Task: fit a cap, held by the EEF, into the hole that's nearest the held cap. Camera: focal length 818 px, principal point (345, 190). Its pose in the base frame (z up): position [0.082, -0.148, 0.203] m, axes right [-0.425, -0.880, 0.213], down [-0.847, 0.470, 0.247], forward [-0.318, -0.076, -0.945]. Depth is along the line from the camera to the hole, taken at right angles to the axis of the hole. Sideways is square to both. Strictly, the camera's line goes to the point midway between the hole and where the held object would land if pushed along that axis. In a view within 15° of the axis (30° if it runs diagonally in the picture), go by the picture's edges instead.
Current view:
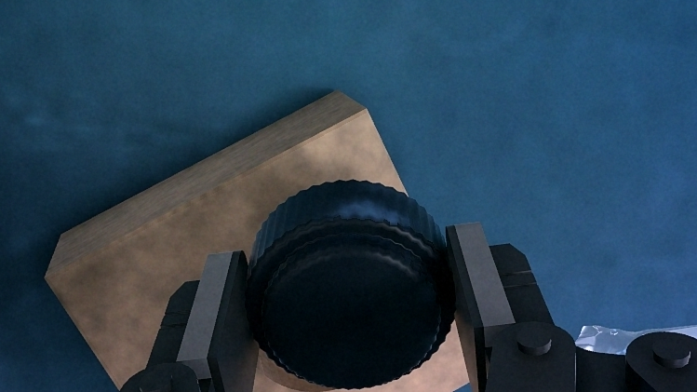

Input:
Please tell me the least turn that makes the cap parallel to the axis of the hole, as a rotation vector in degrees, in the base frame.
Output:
[16, 7, 0]
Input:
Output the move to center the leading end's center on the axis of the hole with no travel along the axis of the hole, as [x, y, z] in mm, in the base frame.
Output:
[-23.1, 10.6, 0.0]
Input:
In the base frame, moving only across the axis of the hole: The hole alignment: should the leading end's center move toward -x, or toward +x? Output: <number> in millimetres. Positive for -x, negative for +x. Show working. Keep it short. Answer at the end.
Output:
Move to the right ≈ -10.9 mm, along [0.01, -1.00, 0.00]
Move away from the viewer ≈ 22.9 mm, along [-1.00, -0.01, 0.00]
x: -10.9 × 0.01 + 22.9 × -1.0 = -23.0 mm
Answer: 23.0
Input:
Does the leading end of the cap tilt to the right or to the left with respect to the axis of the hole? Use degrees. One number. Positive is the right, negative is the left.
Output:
16
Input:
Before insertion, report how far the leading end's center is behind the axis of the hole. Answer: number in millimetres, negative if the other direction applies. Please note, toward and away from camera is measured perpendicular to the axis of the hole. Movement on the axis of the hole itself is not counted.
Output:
-22.9
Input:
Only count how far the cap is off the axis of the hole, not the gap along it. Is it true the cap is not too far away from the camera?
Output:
Yes
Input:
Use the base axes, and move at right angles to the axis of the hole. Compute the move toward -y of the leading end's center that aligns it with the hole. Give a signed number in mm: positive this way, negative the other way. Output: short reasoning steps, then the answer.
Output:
Move to the right ≈ -10.9 mm, along [0.01, -1.00, 0.00]
Move away from the viewer ≈ 22.9 mm, along [-1.00, -0.01, 0.00]
y: -10.9 × -1.0 + 22.9 × -0.01 = 10.7 mm
Answer: -10.7
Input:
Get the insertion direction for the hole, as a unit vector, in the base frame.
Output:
[0.00, 0.00, -1.00]
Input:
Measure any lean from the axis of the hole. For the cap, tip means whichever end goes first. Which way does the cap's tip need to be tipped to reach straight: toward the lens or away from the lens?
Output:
Away from the lens, by 7°.
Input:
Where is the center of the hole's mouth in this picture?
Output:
(322, 316)
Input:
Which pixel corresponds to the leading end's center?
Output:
(349, 265)
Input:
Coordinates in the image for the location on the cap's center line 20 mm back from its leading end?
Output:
(350, 324)
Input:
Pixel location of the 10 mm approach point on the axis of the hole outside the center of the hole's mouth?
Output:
(330, 332)
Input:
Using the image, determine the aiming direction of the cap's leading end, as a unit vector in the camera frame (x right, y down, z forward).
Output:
[-0.01, -0.47, 0.88]
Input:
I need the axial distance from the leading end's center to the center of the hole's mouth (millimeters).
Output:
32.9 mm
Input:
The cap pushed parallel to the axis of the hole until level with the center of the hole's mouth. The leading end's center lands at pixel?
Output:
(320, 221)
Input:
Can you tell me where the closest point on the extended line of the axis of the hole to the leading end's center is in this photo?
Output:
(351, 375)
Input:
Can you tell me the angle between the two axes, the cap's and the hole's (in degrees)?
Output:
18°
